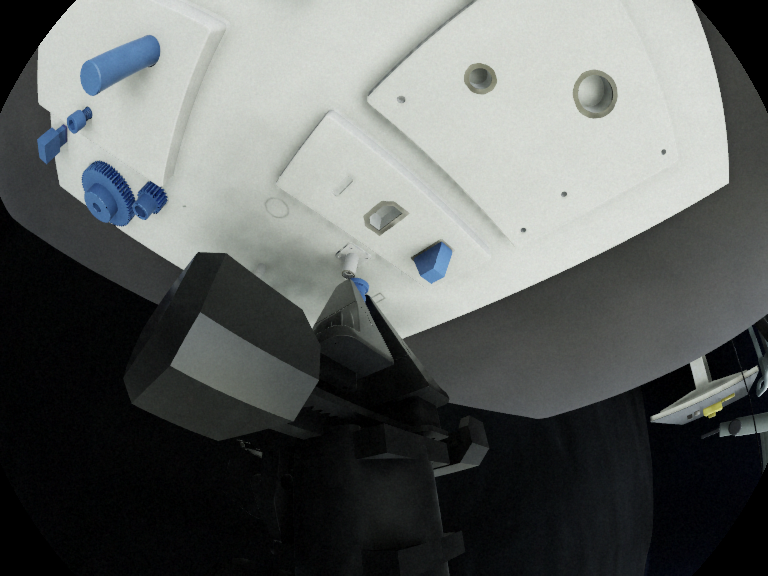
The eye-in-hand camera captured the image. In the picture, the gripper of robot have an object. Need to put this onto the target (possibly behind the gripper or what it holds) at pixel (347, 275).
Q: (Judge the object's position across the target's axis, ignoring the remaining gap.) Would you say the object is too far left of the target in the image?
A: No
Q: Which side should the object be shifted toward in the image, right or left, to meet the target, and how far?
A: Left, 7 mm
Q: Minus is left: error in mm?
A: 7 mm
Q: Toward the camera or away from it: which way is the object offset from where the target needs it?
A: Away
